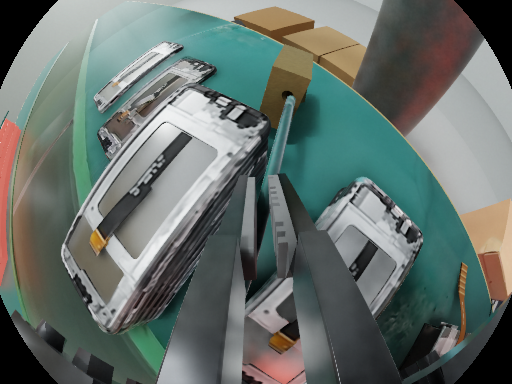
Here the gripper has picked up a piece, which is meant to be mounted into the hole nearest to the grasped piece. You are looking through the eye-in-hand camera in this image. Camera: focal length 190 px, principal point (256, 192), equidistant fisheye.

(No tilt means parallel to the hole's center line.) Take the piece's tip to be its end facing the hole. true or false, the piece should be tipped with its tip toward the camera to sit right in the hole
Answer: false
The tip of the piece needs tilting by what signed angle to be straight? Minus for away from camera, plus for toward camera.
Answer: -6°
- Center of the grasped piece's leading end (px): (291, 98)
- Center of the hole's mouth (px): (287, 96)
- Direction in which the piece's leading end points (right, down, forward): [0.26, -0.89, 0.37]
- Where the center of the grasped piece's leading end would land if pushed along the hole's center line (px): (292, 95)
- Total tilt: 6°
